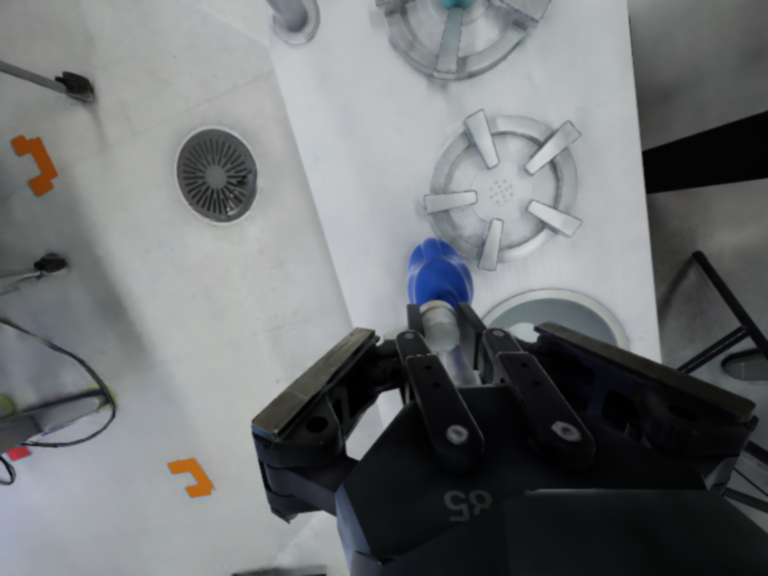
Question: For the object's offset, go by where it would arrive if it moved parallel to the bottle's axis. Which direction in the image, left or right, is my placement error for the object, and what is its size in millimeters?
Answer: Left, 7 mm
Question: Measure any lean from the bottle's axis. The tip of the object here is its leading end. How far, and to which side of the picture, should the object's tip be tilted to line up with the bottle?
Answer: 4.1° to the right
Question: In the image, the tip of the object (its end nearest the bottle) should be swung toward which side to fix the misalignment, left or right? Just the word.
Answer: right
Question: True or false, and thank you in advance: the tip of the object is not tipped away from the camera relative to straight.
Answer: True
